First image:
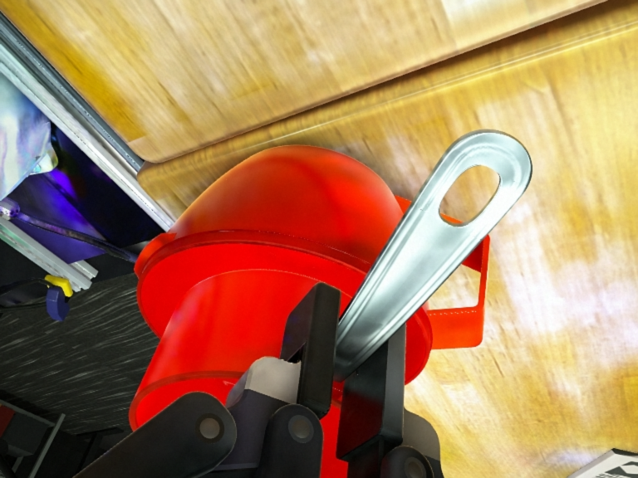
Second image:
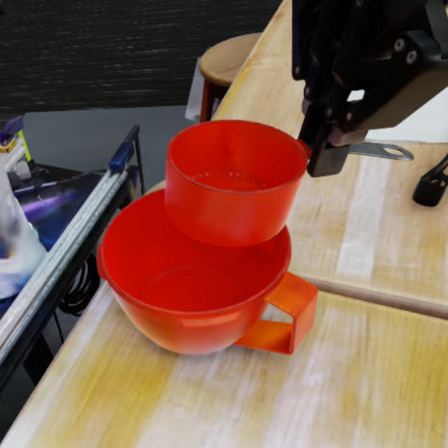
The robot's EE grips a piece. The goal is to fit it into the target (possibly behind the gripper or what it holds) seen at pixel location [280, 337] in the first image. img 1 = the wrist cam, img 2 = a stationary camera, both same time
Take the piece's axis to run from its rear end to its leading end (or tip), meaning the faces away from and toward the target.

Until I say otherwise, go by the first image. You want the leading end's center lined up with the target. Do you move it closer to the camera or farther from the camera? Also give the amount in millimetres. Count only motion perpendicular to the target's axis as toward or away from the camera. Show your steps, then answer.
The first image: leading end at (279, 340), target at (280, 337)
The second image: leading end at (224, 208), target at (191, 240)
Let g be the gap along the axis, d the offset away from the first image's camera, and s the offset to the right in the first image
s ≈ 0.2 mm
In the first image it looks 1.5 mm out along the axis: 0.88 g + 0.47 d = 1.5
In the second image it looks 23.8 mm across the axis (right is positive): -0.85 d + 0.52 s = 23.8
Solving: g = 16.6 mm, d = -27.9 mm
=> farther, 27.9 mm
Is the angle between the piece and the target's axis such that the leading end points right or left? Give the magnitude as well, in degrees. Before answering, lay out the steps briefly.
Leading end at (279, 340)
10 mm back along its center line: (274, 361)
If it were straight, that would be at (273, 363)
The difference has a component of 0.7 px right
At about 2.55 px/mm, that's 0.7 / 2.55 = 0.3 mm
Its rear end leans asin(0.3 / 10) = 2° that way, so its leading end points left
=> left, 2°
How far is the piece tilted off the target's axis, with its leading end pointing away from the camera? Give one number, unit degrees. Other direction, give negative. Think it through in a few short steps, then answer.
If it were straight, the piece would be seen about 62° from end-on
It's seen about 55° from end-on
Its rear end leans 62 - 55 = 7° closer to the camera, so its leading end points farther from the camera
=> 7
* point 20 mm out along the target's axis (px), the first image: (270, 376)
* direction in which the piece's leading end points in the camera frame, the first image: [0.12, -0.67, 0.73]
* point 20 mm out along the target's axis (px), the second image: (191, 219)
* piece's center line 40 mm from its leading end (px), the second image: (234, 158)
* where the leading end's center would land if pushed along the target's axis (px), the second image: (223, 225)
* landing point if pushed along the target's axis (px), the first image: (288, 306)
